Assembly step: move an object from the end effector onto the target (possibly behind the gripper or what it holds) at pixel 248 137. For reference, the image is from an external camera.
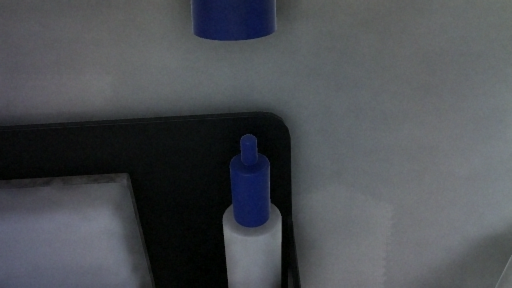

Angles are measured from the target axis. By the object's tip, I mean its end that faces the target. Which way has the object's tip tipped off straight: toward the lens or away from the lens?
Toward the lens, by 6°.
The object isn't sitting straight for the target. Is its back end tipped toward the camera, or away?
Away
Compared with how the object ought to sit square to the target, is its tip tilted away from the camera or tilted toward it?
Toward it
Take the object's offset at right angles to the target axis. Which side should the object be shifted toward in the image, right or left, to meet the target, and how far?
Right, 1.6 mm
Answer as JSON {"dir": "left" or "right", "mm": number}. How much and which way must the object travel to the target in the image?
{"dir": "right", "mm": 1.6}
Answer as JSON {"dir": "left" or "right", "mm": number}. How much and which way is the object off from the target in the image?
{"dir": "left", "mm": 1.6}
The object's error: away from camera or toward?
Toward the camera.
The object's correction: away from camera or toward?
Away from the camera.
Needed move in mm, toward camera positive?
-2.4 mm
